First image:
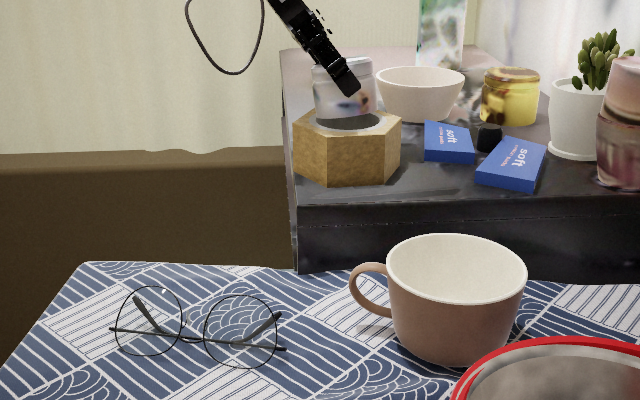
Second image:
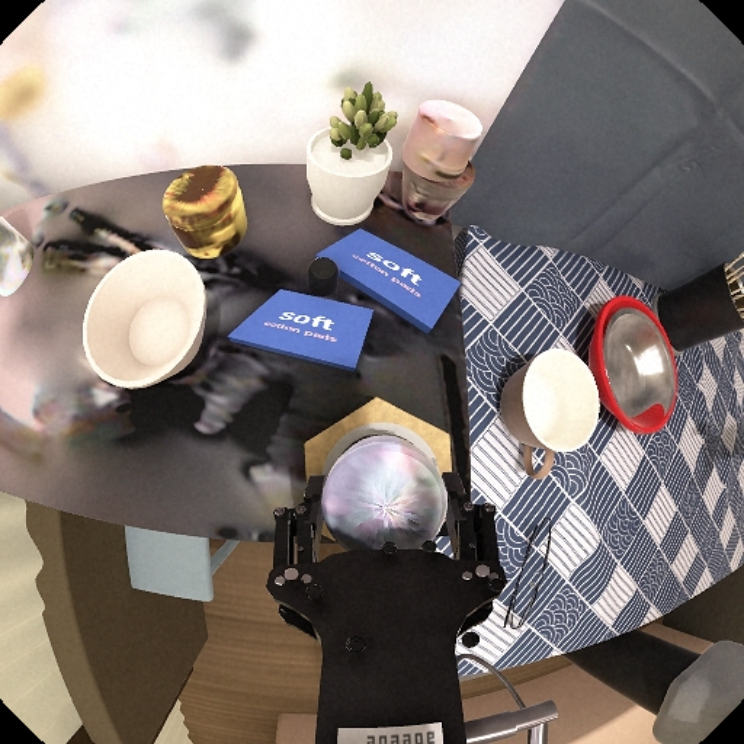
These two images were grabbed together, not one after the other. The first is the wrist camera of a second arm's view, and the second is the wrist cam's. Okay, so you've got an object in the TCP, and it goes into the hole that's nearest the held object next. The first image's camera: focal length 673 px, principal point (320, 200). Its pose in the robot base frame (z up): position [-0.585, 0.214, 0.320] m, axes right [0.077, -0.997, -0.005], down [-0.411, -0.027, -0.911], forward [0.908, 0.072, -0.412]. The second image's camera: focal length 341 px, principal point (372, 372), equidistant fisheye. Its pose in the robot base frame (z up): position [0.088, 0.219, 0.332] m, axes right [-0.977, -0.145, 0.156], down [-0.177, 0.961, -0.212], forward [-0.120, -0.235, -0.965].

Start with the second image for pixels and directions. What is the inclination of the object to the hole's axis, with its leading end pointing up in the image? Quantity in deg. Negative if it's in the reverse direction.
7

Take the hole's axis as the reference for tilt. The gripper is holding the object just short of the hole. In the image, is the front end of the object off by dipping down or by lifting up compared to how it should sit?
up

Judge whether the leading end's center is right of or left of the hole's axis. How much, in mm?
left, 1 mm

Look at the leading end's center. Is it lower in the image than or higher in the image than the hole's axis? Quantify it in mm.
0 mm

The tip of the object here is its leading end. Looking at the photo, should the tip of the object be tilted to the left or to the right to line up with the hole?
To the left.

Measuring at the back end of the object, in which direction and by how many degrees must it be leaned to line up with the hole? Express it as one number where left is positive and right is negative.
-10°

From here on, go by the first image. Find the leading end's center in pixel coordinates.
(347, 112)

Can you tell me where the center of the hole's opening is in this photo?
(347, 119)

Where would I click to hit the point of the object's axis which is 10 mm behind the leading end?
(346, 102)

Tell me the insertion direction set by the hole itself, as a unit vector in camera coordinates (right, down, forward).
[0.00, 0.91, 0.41]

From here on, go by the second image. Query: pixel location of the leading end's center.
(383, 483)

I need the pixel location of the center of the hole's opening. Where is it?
(382, 482)

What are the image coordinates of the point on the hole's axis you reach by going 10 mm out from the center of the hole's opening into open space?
(385, 484)

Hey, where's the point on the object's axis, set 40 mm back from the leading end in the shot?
(384, 501)

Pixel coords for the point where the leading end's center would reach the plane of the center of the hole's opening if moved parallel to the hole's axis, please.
(381, 482)

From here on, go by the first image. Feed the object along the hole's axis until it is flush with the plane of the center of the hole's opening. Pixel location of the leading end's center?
(347, 119)
